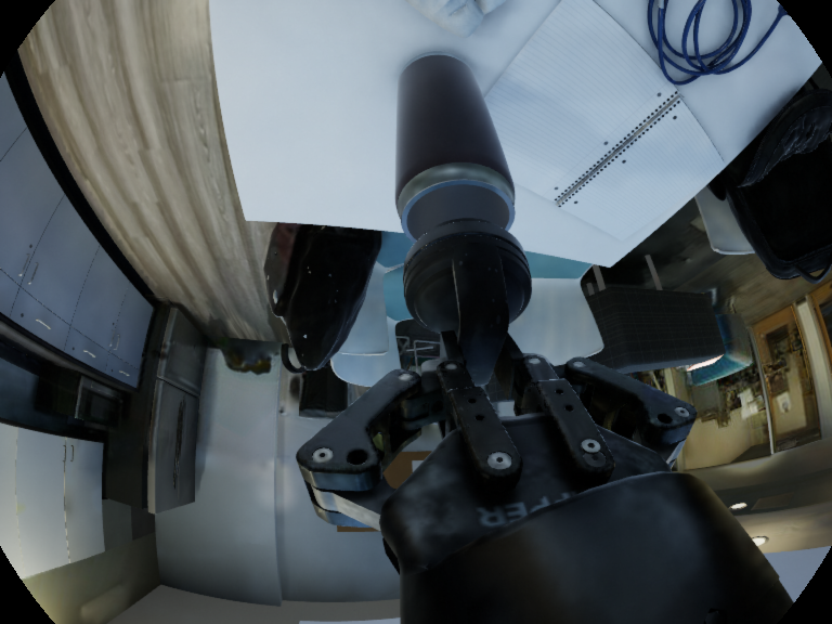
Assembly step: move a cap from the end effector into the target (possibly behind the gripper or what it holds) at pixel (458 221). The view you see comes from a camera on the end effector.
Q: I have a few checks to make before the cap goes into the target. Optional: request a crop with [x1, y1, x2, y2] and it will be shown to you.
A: [320, 130, 620, 430]
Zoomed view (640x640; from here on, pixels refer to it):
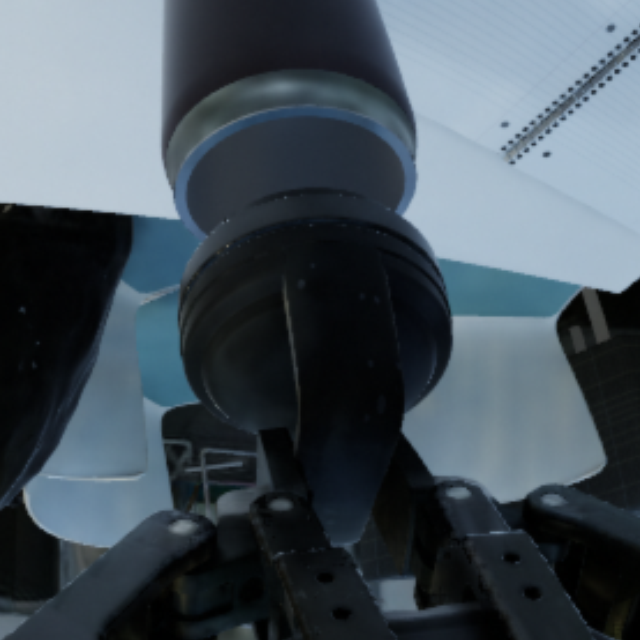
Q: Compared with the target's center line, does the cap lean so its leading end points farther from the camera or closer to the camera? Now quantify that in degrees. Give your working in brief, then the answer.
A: If it were straight, the cap would be seen about 58° from end-on
It's seen about 43° from end-on
Its rear end leans 58 - 43 = 15° closer to the camera, so its leading end points farther from the camera
=> 15° farther
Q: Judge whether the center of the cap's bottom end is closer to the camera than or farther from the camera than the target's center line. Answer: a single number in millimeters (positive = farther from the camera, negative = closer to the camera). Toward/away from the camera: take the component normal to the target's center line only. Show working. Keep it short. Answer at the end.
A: Leading end at (308, 281), target at (296, 195)
Gap along the axis ≈ 29.6 mm
Pushed straight in, it lands at (298, 205)
Its miss has a component of 10.8 px farther from the camera
Scale that way ≈ 1.96 px/mm
Offset = 10.8 / 1.96 = 5.5 mm
=> +5.5
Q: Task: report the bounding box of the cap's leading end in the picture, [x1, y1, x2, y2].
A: [193, 188, 421, 357]
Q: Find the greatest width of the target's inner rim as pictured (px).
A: 220
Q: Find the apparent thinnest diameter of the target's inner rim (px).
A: 140
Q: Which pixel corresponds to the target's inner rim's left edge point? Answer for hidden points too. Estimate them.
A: (187, 210)
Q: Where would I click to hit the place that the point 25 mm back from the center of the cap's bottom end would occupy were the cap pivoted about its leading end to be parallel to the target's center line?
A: (317, 356)
